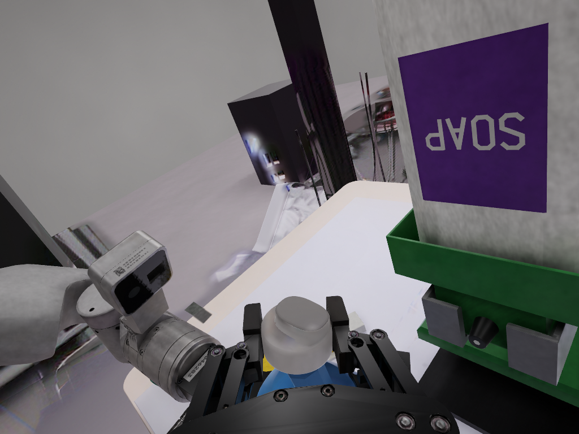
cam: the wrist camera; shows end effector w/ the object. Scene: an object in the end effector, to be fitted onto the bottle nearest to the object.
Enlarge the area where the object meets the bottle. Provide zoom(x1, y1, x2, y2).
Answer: zoom(240, 280, 370, 410)
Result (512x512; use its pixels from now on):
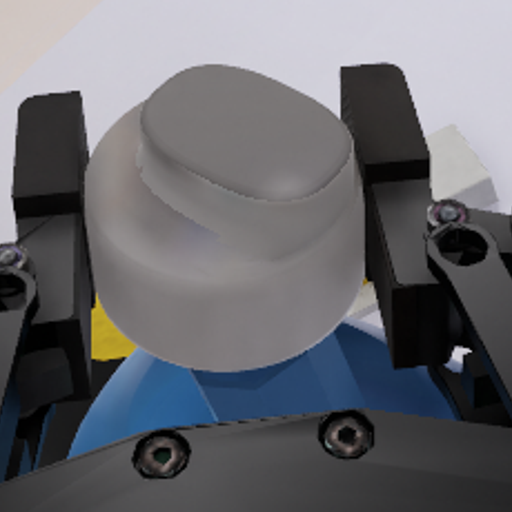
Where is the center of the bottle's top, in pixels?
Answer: (247, 323)
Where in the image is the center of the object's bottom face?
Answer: (228, 255)
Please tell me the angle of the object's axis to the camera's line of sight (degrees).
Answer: 42°
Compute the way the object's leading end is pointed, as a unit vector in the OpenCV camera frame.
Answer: [0.07, 0.88, 0.47]
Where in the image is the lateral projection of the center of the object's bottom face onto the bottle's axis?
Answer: (234, 296)
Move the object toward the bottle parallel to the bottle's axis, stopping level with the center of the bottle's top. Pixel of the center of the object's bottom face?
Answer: (241, 281)
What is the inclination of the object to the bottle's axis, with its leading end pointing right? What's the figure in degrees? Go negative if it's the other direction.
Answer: -15
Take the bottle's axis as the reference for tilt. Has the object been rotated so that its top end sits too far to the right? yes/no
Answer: yes
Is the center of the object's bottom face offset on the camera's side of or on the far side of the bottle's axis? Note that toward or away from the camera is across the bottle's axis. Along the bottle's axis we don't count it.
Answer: Far side
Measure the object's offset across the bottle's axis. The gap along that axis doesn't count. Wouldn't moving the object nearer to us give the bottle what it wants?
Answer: Yes
